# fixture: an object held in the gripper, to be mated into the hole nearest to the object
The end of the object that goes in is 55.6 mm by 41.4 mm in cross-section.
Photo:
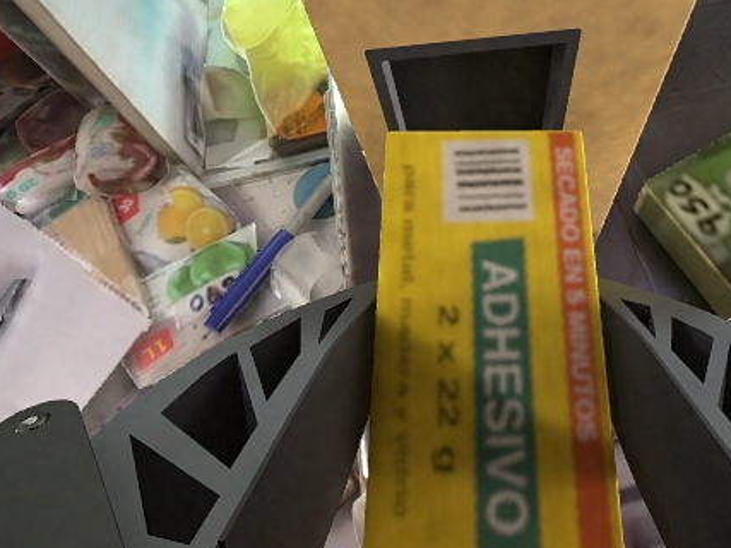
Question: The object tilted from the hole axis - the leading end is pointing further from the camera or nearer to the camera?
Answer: Nearer
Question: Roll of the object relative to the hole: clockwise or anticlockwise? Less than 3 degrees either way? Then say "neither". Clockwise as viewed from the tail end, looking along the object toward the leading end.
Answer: neither
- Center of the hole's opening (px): (478, 126)
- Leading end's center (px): (482, 173)
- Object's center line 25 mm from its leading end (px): (486, 270)
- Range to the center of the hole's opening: 13.8 cm
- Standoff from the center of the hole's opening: 13.9 mm
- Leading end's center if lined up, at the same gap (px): (484, 169)
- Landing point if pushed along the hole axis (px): (476, 131)
